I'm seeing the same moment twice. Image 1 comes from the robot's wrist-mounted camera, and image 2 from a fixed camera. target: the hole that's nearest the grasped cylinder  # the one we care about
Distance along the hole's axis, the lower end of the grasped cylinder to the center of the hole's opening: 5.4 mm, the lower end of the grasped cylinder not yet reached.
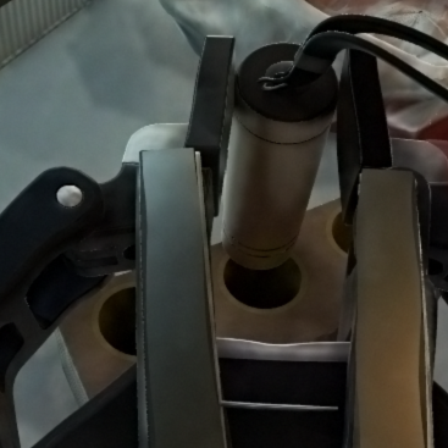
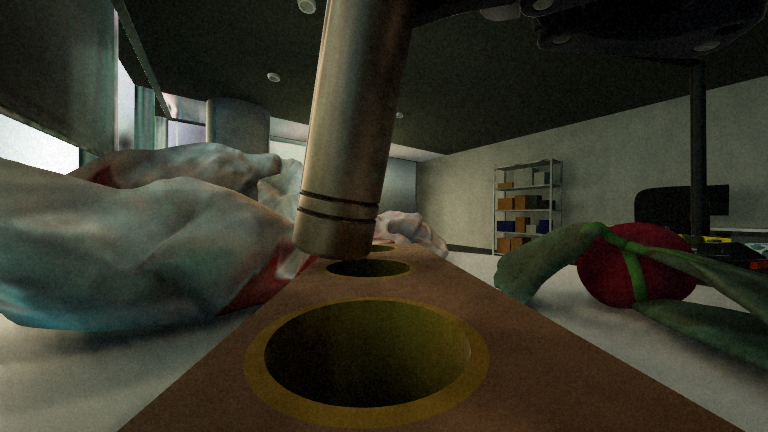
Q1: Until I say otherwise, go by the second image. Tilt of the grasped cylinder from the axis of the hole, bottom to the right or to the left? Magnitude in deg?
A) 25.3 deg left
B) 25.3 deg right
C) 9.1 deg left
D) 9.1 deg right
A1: C
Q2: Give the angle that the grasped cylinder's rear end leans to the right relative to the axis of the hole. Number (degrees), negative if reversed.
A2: 9.1
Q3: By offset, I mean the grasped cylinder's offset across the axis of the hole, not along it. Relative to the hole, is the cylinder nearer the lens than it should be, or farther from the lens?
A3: Farther
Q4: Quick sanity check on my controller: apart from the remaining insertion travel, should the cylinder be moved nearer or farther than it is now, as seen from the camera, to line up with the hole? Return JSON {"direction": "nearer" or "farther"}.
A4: {"direction": "nearer"}
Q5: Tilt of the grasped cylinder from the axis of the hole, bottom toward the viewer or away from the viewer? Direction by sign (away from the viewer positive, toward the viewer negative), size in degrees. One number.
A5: 8.4
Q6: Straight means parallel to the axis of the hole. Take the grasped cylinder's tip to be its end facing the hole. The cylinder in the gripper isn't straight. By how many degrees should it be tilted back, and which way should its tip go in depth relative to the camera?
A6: 8.4°, tip toward the camera
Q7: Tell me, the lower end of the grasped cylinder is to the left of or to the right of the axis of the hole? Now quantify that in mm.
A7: 12 mm left
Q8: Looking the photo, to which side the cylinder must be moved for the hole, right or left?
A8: Right
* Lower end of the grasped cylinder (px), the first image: (258, 237)
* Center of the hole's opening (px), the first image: (262, 276)
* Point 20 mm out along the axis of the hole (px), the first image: (270, 241)
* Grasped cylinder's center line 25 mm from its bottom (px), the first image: (265, 203)
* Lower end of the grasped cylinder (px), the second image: (332, 247)
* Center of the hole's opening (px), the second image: (368, 266)
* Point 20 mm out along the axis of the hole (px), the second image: (369, 203)
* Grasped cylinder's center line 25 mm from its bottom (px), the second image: (344, 172)
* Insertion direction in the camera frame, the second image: [-0.01, 1.00, 0.00]
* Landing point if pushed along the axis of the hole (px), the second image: (332, 263)
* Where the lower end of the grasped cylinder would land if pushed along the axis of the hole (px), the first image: (256, 246)
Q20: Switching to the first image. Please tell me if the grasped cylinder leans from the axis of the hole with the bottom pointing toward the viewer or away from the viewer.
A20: Away
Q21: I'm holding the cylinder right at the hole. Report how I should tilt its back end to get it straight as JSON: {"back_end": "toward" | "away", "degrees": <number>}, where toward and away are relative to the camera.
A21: {"back_end": "away", "degrees": 12.3}
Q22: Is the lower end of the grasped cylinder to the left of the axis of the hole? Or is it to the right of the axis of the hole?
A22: Left
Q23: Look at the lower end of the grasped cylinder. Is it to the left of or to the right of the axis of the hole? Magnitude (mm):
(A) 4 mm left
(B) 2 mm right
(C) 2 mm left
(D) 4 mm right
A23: A
